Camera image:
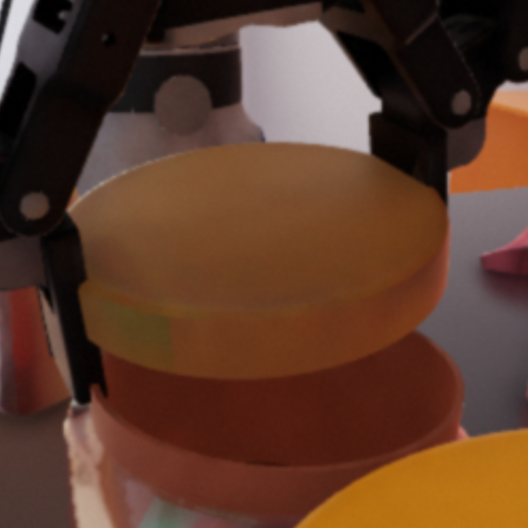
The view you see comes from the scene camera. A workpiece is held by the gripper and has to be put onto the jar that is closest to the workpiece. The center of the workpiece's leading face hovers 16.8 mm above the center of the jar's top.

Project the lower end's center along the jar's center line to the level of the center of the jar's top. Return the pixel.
[250, 338]
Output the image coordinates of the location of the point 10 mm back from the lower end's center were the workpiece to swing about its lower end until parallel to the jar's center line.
[254, 215]
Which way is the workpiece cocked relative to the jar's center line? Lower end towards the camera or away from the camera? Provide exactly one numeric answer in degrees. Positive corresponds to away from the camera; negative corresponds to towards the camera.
9.4
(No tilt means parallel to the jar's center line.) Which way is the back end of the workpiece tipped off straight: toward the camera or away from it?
The back end is tipped toward the camera.
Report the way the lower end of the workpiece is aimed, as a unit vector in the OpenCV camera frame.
[0.16, 0.87, 0.47]
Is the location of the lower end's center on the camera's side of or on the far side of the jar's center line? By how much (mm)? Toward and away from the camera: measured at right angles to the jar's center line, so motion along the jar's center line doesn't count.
far side, 13 mm
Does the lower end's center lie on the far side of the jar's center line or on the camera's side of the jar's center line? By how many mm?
far side, 13 mm
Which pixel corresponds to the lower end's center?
[253, 262]
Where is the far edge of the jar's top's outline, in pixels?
[279, 296]
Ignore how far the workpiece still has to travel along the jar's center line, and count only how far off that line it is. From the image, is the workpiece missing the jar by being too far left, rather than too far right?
Yes
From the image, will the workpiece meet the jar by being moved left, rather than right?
No
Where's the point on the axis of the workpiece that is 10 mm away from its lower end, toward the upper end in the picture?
[250, 218]
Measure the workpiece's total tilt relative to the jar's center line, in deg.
10.5°
